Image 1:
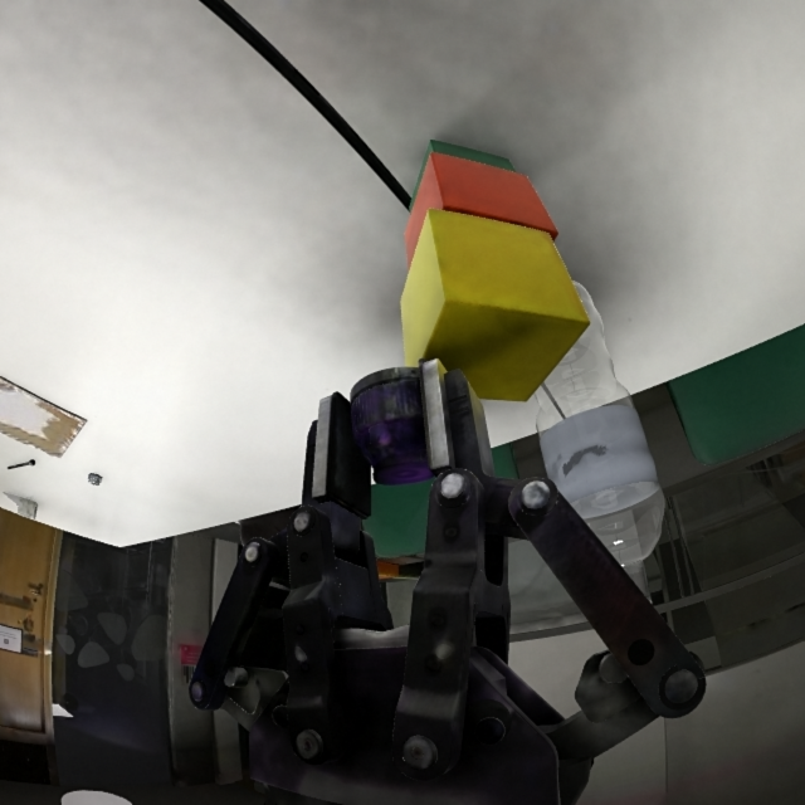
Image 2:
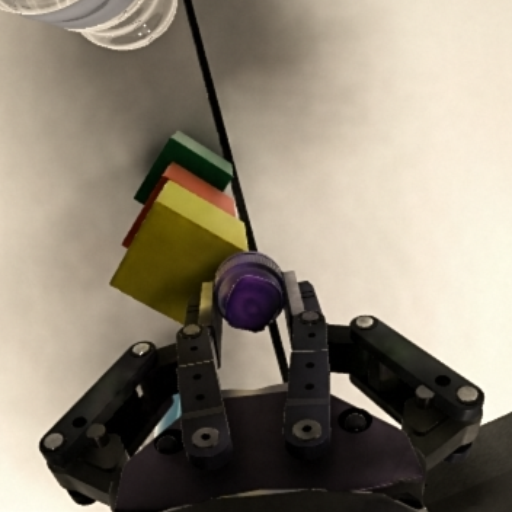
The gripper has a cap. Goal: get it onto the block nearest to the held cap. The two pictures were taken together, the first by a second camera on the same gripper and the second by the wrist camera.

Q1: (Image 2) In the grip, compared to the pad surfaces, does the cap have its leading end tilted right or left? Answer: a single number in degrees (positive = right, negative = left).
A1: 0
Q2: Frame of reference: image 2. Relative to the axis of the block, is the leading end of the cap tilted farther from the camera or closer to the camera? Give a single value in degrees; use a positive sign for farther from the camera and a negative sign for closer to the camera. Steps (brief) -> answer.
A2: If it were straight, the cap would be seen about 25° from end-on
It's seen about 20° from end-on
Its rear end leans 25 - 20 = 5° closer to the camera, so its leading end points farther from the camera
Answer: 5
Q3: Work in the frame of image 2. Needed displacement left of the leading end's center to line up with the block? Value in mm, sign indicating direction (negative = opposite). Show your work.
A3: Leading end at [249, 283], block at [176, 270]
Gap along the axis ≈ 5.5 mm
Pushed straight on, it lands at [248, 278]
Its miss has a component of 72.6 px right
Scale that way ≈ 2.14 px/mm
Offset = 72.6 / 2.14 = 33.9 mm
Answer: 33.9
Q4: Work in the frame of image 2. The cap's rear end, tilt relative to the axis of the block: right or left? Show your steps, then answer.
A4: Leading end at [249, 283]
20 mm back along its center line: [250, 300]
If it were straight, that would be at [251, 303]
The difference has a component of 1.5 px left
At about 2.39 px/mm, that's 1.5 / 2.39 = 0.6 mm
Its rear end leans asin(0.6 / 20) = 2° that way, so its leading end points right
Answer: left
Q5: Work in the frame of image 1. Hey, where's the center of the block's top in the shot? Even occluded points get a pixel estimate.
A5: [495, 361]
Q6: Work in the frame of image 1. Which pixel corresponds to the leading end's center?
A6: [397, 391]
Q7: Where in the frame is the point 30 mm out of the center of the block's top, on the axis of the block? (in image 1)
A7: [512, 442]
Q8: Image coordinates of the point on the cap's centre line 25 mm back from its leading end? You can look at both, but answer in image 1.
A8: [406, 462]
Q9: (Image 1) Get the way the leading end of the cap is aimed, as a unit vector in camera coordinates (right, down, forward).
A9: [-0.11, -0.88, 0.46]
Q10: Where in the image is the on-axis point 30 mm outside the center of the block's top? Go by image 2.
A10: [169, 298]
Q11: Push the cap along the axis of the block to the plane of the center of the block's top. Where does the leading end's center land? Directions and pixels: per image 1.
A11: [396, 378]
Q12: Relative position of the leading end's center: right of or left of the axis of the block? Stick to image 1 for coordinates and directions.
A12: left
